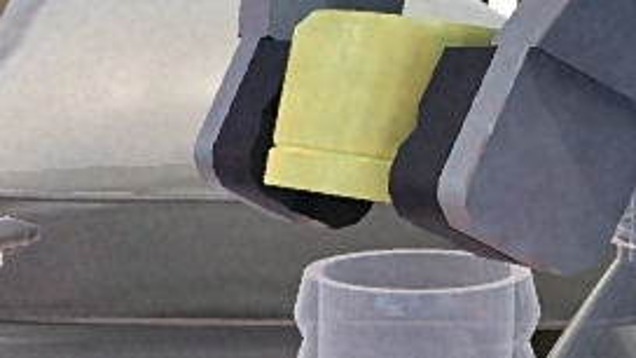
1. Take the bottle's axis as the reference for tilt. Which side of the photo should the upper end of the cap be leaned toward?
The left.
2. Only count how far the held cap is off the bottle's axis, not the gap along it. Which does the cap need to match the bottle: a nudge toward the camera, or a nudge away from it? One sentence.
It needs a nudge away from the camera.
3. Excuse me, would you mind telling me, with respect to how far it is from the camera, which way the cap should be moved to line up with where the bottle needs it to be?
Farther from the camera
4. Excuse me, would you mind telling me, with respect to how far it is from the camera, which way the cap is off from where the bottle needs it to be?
Too near the camera
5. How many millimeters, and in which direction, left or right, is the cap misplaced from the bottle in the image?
1 mm, left
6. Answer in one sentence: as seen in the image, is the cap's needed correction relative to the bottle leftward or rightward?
Its needed correction is rightward.
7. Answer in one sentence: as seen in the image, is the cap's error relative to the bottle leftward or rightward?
Its error is leftward.
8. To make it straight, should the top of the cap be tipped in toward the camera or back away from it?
It should be tipped 9.7 degrees in toward the camera.
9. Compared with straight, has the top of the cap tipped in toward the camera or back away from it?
It has tipped 9.7 degrees back away from the camera.
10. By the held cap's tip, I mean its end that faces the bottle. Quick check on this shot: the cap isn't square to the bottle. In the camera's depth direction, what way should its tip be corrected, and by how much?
Away from the camera, 9.7°
